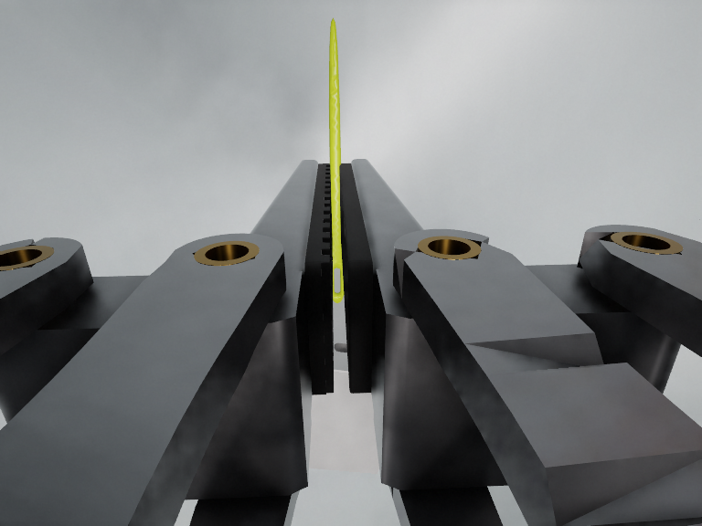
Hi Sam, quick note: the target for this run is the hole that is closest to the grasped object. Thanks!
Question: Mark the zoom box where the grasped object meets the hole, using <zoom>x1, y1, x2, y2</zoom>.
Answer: <zoom>190, 160, 420, 390</zoom>
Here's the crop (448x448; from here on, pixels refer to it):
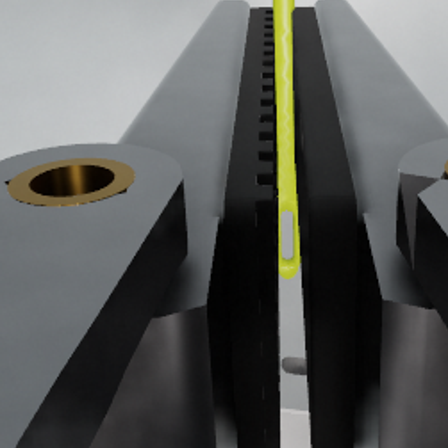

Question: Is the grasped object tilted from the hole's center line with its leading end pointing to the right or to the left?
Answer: Right

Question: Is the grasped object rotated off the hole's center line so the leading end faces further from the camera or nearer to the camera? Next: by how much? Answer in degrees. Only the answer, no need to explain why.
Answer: 1.3° further

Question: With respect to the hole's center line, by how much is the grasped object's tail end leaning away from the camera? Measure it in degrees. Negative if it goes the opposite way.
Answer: -1.3

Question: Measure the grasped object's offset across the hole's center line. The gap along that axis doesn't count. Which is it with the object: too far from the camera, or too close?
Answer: Too close to the camera, 3.8 mm.

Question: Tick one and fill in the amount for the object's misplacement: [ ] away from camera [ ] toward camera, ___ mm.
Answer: Toward camera, 3.8 mm
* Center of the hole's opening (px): (299, 366)
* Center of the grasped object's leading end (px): (287, 277)
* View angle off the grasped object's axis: 56.5°
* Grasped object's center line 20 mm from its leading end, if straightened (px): (313, 160)
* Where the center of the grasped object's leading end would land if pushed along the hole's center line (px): (267, 374)
